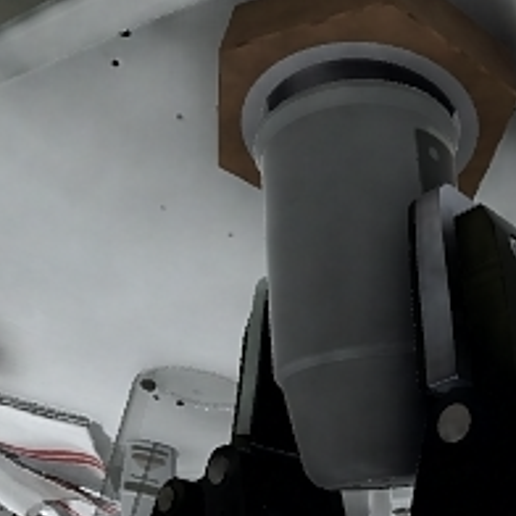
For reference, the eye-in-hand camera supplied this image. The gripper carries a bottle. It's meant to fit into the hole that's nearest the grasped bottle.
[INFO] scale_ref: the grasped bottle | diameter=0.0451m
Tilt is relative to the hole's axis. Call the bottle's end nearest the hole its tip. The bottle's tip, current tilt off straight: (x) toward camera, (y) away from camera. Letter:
x
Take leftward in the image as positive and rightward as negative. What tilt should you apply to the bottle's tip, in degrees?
-7°
